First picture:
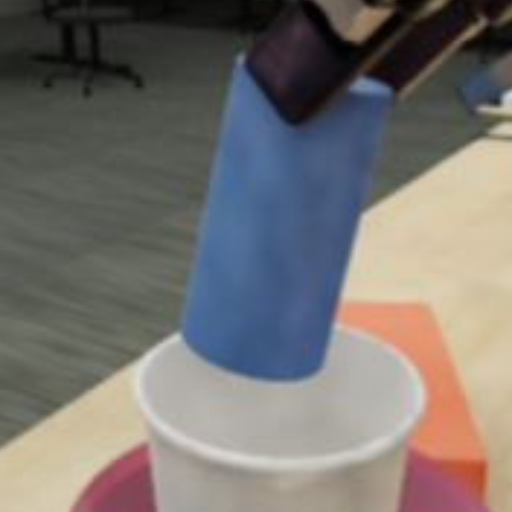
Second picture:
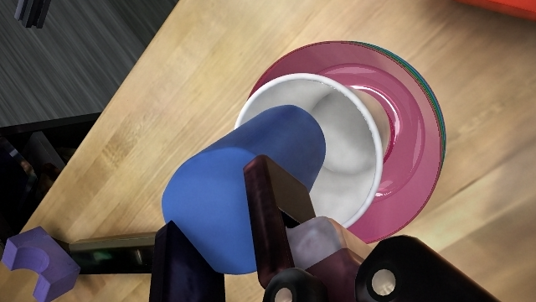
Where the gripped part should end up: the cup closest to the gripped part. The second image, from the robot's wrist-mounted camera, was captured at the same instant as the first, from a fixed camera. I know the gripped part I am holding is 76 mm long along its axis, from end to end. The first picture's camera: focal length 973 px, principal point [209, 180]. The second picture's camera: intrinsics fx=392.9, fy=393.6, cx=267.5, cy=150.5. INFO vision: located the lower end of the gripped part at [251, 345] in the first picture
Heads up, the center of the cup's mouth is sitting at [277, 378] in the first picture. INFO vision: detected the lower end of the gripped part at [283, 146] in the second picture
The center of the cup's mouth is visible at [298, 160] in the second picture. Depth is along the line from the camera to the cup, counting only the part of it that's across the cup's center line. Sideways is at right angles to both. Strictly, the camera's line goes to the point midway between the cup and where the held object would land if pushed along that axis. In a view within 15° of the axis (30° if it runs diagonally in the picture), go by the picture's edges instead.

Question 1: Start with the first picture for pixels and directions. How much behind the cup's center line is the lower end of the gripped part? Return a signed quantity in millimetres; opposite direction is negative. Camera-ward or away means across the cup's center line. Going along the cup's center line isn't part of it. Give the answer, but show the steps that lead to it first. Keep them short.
The first picture: leading end at [251, 345], cup at [277, 378]
The second picture: leading end at [283, 146], cup at [298, 160]
Let g be the gap along the axis, d the offset away from the first picture's camera, and s the offset to the right in the first picture
s ≈ -7.0 mm
In the first picture it looks 8.6 mm out along the axis: 0.89 g + 0.46 d + 0.01 s = 8.6
In the second picture it looks 3.0 mm out along the axis: 0.43 g - 0.7 d - 0.57 s = 3.0
Solving: g = 6.8 mm, d = 5.6 mm
Answer: 5.6

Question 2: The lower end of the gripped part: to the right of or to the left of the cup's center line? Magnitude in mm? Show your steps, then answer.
Leading end at [251, 345], cup at [277, 378]
Gap along the axis ≈ 6.8 mm
Pushed straight in, it lands at [251, 368]
Its miss has a component of 26.2 px to the left
Scale that way ≈ 3.73 px/mm
Offset = 26.2 / 3.73 = 7.0 mm
Answer: Left, 7.0 mm

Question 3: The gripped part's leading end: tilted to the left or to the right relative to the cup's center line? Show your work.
Leading end at [251, 345]
50 mm back along its center line: [295, 170]
If it were straight, that would be at [253, 166]
The difference has a component of 41.6 px to the right
At about 3.93 px/mm, that's 41.6 / 3.93 = 10.6 mm
Its rear end leans asin(10.6 / 50) = 12° that way, so its leading end points to the left
Answer: Left
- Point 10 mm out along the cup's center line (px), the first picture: [278, 344]
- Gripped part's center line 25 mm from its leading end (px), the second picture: [270, 161]
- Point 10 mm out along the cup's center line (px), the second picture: [290, 164]
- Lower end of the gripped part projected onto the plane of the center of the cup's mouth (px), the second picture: [289, 143]

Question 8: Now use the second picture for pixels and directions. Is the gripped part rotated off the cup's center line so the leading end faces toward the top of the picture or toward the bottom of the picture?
Up
